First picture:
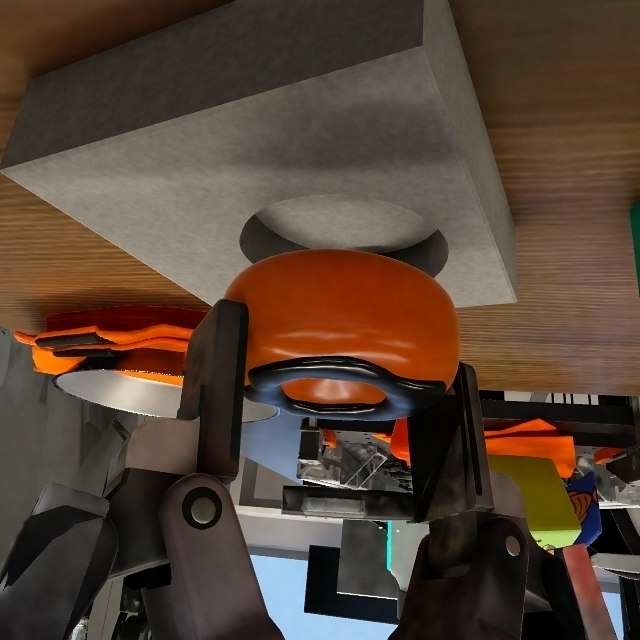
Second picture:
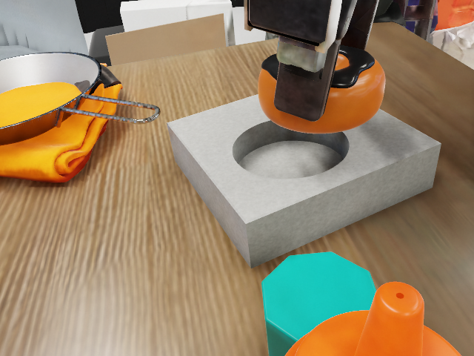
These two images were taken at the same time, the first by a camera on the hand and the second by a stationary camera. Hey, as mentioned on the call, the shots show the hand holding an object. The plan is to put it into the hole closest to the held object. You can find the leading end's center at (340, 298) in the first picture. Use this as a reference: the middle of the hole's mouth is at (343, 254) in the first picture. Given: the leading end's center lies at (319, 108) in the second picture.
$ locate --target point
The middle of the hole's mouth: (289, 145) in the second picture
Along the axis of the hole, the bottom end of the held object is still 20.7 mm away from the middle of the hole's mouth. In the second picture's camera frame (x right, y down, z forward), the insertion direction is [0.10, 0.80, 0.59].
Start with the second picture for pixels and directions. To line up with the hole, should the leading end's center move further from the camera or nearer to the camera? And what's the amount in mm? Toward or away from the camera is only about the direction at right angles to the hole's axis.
1.9 mm nearer

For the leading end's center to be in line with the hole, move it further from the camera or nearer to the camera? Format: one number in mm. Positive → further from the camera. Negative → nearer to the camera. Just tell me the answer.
-1.9

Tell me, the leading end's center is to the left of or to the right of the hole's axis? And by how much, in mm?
15.5 mm right

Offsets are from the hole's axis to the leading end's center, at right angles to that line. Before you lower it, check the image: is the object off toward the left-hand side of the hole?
No

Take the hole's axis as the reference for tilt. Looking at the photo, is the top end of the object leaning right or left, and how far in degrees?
Right, 2°

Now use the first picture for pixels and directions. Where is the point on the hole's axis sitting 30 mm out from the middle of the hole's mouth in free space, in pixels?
(335, 351)

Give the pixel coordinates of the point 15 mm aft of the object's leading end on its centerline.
(336, 353)

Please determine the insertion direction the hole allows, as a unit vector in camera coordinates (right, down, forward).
[0.09, -0.93, 0.35]

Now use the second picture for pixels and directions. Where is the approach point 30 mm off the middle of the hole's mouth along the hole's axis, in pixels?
(287, 94)

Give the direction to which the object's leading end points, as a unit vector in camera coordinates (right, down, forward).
[0.07, 0.80, 0.60]

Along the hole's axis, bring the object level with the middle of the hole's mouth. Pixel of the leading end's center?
(318, 142)

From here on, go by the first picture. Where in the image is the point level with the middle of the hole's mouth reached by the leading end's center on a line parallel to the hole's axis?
(345, 227)
